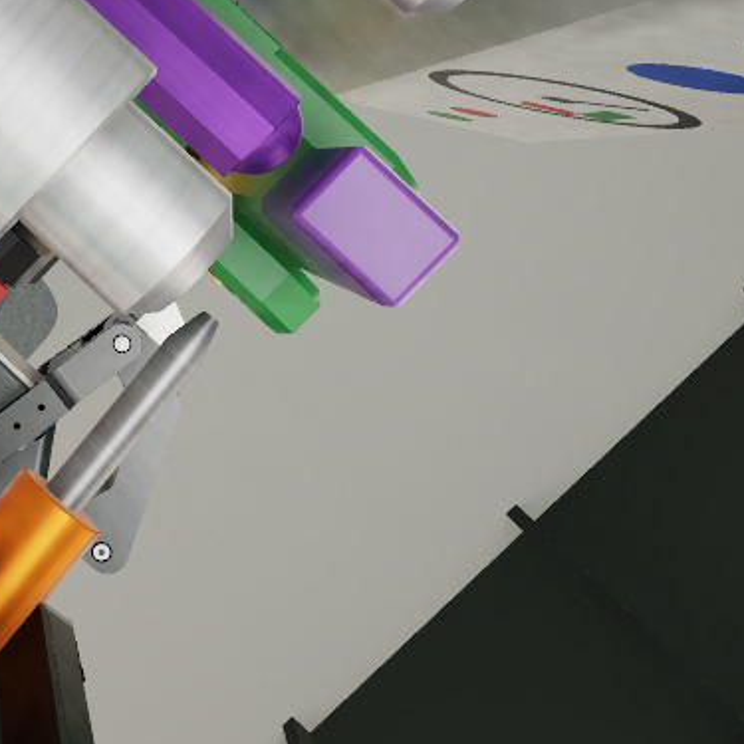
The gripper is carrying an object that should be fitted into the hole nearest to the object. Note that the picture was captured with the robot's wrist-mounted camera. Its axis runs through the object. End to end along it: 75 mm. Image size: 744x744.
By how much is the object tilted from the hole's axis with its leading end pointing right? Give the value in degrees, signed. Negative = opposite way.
-5
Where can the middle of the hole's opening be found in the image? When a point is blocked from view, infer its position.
(214, 275)
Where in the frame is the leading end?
(211, 316)
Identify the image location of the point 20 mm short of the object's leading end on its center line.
(121, 427)
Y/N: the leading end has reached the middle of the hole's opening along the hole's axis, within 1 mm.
No
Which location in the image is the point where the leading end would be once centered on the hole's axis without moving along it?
(191, 298)
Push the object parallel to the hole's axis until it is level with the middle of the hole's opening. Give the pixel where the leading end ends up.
(233, 294)
